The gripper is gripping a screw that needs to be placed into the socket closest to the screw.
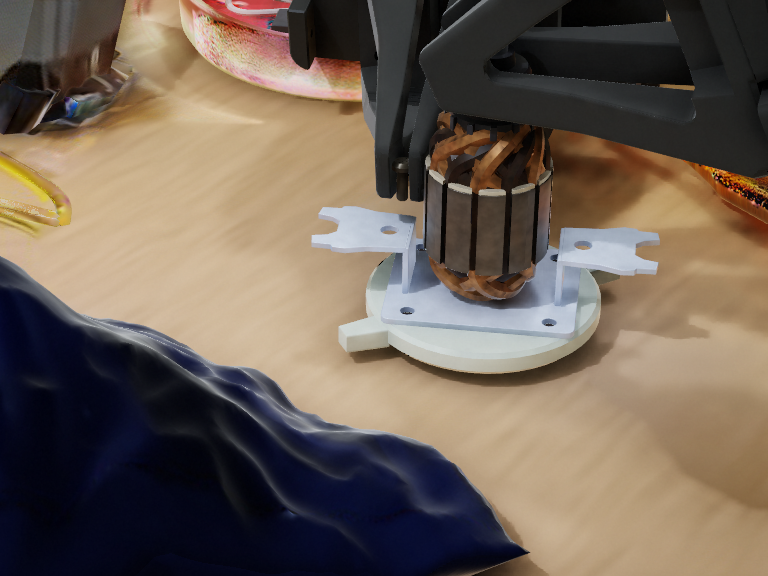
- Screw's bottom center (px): (402, 199)
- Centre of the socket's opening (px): (389, 229)
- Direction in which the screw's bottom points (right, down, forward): [-0.01, 0.89, 0.46]
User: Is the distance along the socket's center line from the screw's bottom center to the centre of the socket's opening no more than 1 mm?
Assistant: No
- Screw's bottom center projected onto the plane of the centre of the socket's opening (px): (401, 227)
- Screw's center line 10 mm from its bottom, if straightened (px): (402, 161)
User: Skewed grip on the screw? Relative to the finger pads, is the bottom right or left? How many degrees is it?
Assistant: 0 degrees
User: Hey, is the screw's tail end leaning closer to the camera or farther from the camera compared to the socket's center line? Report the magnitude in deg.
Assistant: 5 degrees farther
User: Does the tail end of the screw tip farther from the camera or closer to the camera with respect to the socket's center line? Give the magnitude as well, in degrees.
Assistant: 5 degrees farther
